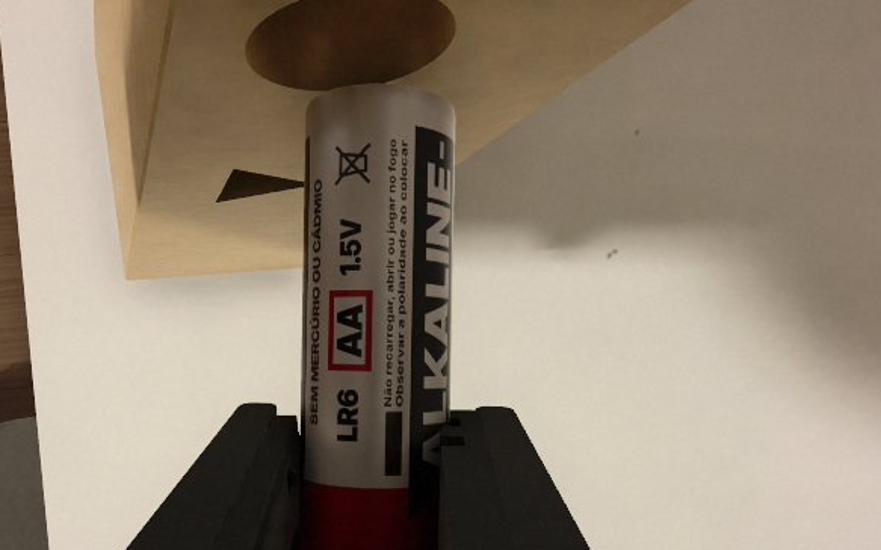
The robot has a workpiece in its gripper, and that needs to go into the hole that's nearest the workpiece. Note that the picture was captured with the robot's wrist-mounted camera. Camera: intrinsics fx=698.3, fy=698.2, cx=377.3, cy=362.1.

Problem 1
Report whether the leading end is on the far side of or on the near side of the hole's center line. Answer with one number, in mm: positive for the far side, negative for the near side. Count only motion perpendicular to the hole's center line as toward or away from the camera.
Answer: 6.2
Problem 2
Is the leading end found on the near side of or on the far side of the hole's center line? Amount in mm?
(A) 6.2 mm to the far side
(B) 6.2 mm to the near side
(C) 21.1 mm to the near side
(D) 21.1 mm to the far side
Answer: A
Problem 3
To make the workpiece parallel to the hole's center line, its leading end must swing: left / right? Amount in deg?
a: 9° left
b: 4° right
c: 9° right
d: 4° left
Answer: a
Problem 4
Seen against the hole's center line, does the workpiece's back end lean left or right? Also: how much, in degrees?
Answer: left, 9°
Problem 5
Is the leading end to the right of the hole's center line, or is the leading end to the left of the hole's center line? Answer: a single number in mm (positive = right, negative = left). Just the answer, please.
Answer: 1.9
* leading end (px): (380, 107)
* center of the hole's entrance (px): (351, 46)
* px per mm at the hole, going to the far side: 5.5
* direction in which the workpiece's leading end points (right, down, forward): [0.02, -1.00, -0.01]
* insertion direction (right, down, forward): [-0.14, -0.99, 0.01]
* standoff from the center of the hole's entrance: 3.2 mm
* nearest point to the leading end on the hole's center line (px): (356, 83)
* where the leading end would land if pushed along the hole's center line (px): (375, 73)
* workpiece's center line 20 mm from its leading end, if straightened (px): (409, 318)
